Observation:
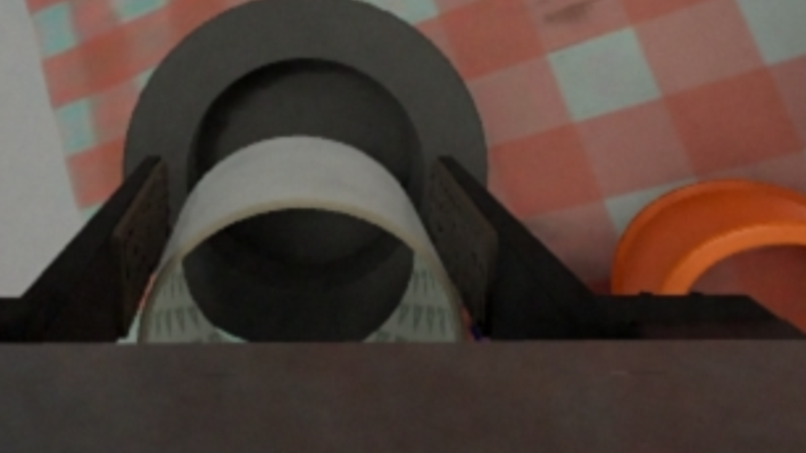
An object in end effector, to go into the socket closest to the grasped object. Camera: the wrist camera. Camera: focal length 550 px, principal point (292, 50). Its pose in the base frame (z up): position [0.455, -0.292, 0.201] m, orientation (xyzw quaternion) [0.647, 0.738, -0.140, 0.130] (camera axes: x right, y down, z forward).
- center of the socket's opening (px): (305, 176)
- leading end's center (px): (298, 255)
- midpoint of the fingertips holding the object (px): (299, 199)
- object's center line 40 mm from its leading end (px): (301, 340)
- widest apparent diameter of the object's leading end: 248 px
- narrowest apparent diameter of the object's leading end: 228 px
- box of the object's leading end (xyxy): [173, 136, 422, 365]
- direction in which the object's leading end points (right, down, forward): [-0.01, -0.17, 0.99]
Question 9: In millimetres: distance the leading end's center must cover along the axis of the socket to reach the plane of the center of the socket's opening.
Unclear from this far: probably 10 to 30 mm. A closer look would help.
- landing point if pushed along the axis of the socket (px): (297, 233)
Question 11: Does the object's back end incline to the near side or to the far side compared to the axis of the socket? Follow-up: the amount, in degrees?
far side, 5°
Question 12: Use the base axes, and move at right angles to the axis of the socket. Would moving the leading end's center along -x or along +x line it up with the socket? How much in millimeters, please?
-x, 21 mm
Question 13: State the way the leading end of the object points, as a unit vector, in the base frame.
[-0.16, -0.40, -0.90]
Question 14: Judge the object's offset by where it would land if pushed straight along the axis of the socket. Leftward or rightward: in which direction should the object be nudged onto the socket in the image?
Rightward
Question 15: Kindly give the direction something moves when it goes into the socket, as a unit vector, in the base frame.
[-0.07, -0.39, -0.92]
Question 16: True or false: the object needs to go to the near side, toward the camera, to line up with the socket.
True
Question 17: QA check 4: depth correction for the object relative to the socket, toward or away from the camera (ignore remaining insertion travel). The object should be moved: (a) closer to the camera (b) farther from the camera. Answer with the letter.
a
